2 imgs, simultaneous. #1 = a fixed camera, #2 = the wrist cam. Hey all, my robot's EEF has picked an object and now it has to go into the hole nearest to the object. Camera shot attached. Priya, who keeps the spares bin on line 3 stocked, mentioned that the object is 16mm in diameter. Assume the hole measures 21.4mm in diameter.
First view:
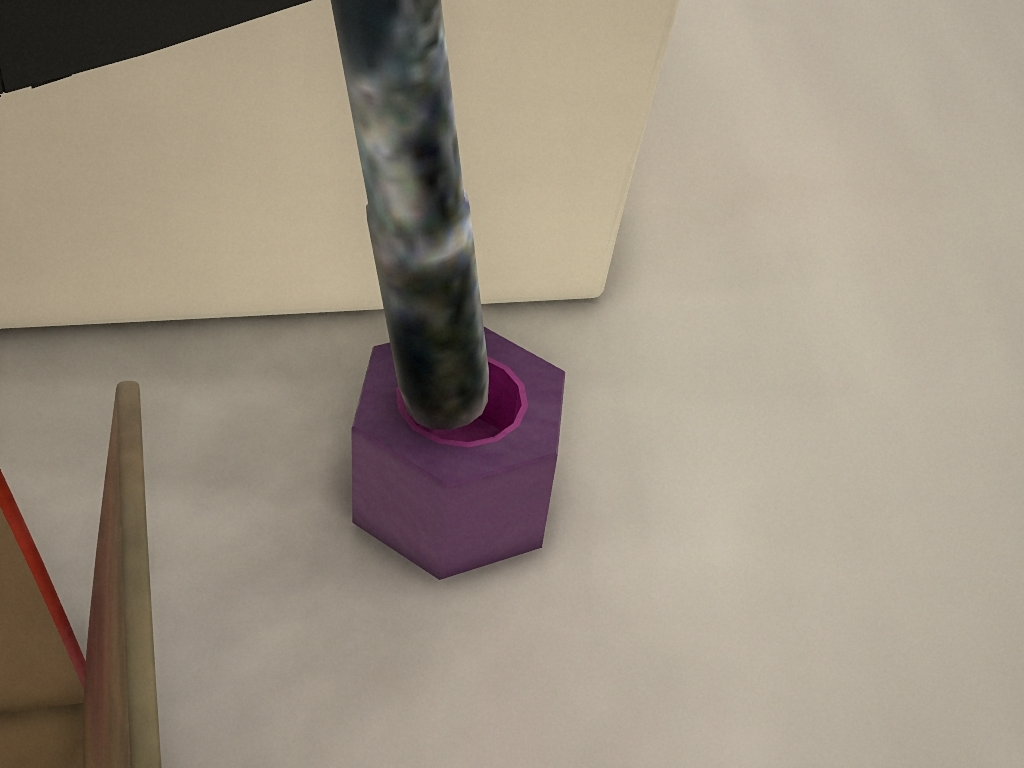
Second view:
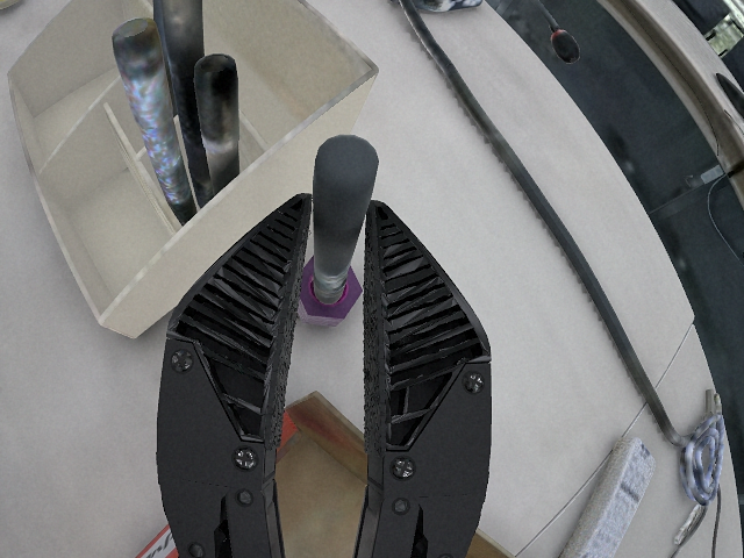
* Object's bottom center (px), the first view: (447, 404)
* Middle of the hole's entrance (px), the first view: (462, 397)
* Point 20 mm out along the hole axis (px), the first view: (469, 314)
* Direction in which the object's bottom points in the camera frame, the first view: [0.07, 0.72, 0.69]
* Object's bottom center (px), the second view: (328, 292)
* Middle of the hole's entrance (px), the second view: (328, 286)
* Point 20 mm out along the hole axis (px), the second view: (335, 276)
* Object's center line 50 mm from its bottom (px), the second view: (331, 269)
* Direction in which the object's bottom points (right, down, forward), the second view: [-0.14, 0.23, 0.96]
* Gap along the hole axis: 1.2 mm
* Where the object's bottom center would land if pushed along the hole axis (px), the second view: (327, 293)
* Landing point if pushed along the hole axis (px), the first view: (447, 409)
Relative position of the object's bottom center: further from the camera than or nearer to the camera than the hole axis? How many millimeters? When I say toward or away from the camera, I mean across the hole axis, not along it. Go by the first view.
Nearer, 3.3 mm
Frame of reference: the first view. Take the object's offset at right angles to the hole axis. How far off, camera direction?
3.3 mm too close to the camera.
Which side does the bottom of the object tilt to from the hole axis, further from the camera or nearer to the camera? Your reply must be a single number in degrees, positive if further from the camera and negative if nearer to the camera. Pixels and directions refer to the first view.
-1
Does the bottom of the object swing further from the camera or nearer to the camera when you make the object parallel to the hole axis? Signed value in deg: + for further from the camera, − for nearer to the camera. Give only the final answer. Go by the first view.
1
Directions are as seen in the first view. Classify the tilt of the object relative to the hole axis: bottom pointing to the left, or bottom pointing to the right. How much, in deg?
Right, 9 degrees
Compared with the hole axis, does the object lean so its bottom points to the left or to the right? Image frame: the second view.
Right
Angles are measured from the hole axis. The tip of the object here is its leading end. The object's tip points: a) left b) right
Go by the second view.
b
